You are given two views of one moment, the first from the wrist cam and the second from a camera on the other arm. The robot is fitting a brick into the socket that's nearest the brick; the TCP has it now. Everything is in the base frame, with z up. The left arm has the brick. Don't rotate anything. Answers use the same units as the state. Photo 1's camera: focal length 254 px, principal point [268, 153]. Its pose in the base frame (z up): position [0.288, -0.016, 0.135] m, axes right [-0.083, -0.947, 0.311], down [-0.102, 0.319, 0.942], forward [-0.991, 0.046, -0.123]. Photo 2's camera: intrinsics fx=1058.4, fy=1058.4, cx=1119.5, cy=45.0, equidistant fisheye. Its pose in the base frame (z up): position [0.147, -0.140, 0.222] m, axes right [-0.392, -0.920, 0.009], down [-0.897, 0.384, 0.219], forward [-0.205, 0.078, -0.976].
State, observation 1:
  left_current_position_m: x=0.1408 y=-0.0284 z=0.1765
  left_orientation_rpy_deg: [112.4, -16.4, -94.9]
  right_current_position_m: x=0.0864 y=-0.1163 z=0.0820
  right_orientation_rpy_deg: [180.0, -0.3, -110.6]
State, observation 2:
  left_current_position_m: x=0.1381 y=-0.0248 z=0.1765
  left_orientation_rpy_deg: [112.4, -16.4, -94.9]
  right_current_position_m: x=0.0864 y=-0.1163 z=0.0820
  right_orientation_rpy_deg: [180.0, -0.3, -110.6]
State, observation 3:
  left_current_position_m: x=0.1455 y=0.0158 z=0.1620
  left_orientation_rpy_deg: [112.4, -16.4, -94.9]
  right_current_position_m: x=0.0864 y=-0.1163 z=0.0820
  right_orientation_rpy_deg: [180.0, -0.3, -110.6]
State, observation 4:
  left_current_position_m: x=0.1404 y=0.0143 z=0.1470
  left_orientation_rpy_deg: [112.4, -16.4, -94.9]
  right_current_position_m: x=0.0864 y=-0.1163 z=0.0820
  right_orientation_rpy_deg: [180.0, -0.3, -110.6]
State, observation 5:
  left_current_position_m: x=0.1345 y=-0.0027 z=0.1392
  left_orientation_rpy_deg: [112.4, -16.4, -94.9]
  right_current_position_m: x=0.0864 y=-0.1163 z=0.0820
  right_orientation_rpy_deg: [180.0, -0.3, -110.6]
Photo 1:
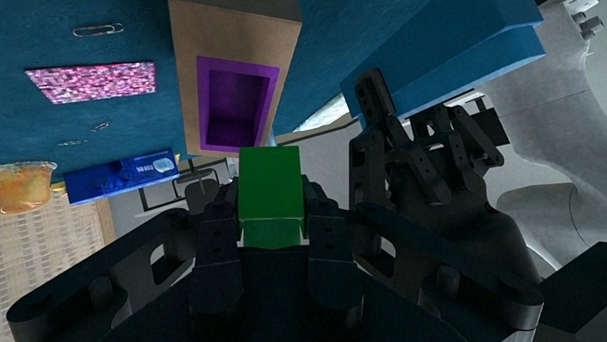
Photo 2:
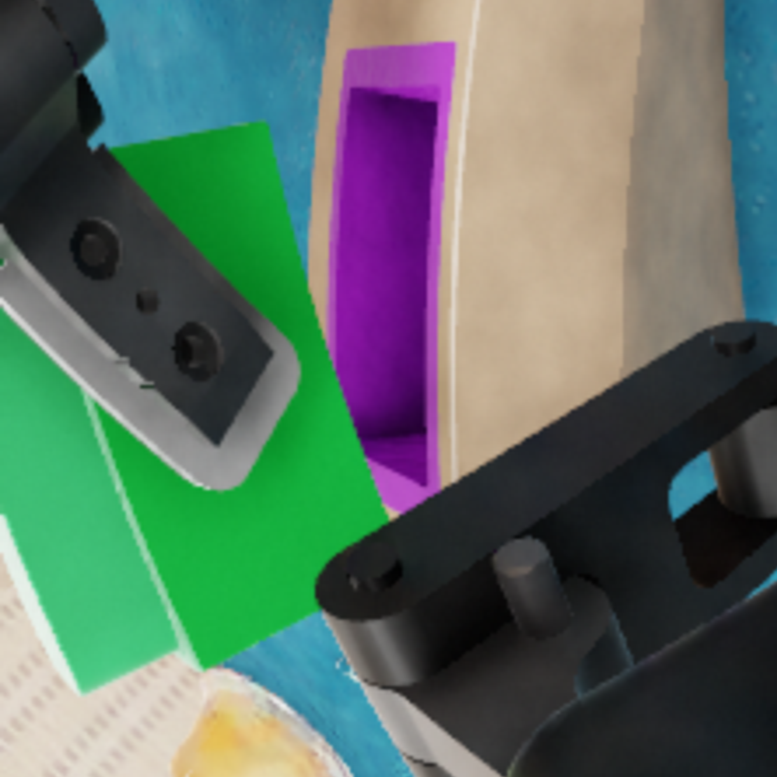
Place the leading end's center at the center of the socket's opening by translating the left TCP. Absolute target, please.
x=0.1340 y=0.0097 z=0.1023
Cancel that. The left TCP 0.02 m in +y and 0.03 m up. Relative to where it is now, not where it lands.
x=0.0000 y=0.0200 z=0.0300
